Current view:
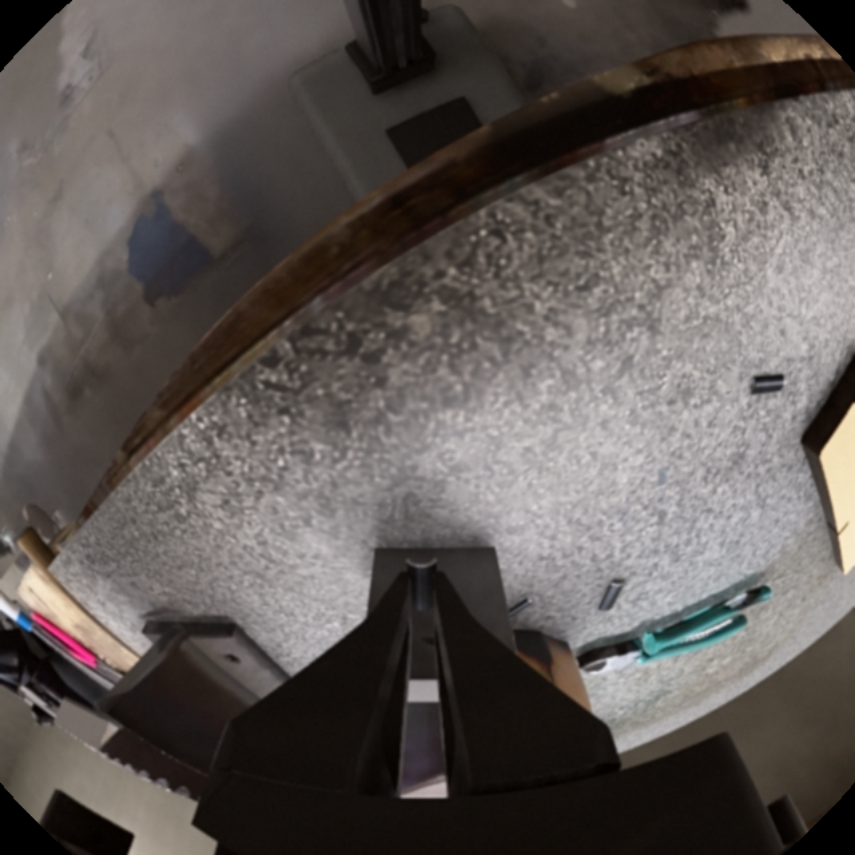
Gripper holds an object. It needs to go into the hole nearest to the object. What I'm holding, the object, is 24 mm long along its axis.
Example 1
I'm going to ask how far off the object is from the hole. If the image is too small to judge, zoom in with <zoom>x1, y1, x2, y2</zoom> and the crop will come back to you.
<zoom>370, 540, 520, 690</zoom>
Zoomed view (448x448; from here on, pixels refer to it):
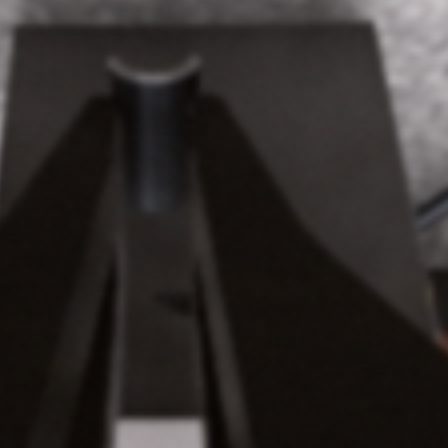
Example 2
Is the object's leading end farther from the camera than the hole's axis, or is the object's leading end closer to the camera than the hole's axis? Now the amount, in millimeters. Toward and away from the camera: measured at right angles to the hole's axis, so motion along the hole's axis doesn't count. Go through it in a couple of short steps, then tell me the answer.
Leading end at (158,202), hole at (193,304)
Gap along the axis ≈ 18.2 mm
Pushed straight in, it lands at (158,289)
Its miss has a component of 14.0 px farther from the camera
Scale that way ≈ 6.87 px/mm
Offset = 14.0 / 6.87 = 2.0 mm
Final answer: 2.0 mm farther
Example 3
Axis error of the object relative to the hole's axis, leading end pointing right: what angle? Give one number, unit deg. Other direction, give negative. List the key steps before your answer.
Leading end at (158,202)
20 mm back along its center line: (155,92)
If it were straight, that would be at (159,81)
The difference has a component of 3.6 px left
At about 10.51 px/mm, that's 3.6 / 10.51 = 0.3 mm
Its rear end leans asin(0.3 / 20) = 1° that way, so its leading end points right
Final answer: 1
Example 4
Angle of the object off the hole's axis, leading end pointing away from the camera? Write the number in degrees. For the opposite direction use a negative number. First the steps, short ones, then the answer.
If it were straight, the object would be seen about 36° from end-on
It's seen about 32° from end-on
Its rear end leans 36 - 32 = 4° closer to the camera, so its leading end points farther from the camera
Final answer: 4
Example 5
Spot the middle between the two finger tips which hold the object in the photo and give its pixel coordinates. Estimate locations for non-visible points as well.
(157,139)
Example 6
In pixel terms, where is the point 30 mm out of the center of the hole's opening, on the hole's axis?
(199,151)
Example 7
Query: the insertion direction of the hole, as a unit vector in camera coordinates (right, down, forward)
[-0.01, 0.89, 0.45]
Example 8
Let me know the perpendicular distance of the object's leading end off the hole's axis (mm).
4.6
